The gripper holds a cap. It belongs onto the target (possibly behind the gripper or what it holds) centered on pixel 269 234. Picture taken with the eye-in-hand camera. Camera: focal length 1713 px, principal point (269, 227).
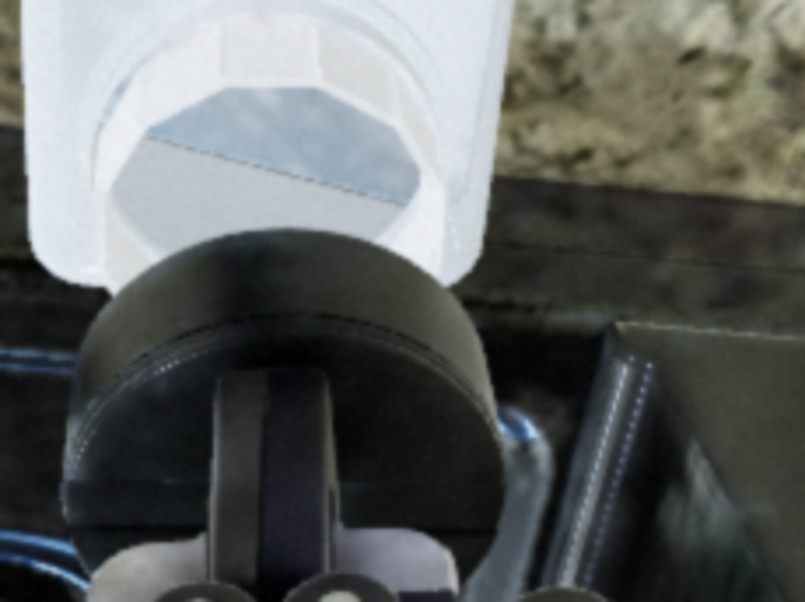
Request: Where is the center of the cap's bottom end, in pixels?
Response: (279, 394)

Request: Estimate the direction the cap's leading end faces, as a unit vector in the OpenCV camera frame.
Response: [-0.04, -0.58, 0.82]

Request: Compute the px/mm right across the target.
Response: 7.3

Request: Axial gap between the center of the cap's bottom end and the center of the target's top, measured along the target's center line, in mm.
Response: 17.1 mm

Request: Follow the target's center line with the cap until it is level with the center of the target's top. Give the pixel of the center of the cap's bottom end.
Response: (276, 320)

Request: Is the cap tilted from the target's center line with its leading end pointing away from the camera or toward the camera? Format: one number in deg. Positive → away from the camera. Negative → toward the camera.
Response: -4

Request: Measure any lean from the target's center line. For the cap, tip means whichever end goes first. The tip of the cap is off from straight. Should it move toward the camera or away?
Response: away

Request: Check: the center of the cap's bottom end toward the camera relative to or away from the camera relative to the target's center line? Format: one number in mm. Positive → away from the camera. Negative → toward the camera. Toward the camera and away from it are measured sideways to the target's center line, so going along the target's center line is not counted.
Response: 14.5

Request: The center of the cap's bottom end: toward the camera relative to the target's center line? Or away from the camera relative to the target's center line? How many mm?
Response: away, 14.5 mm
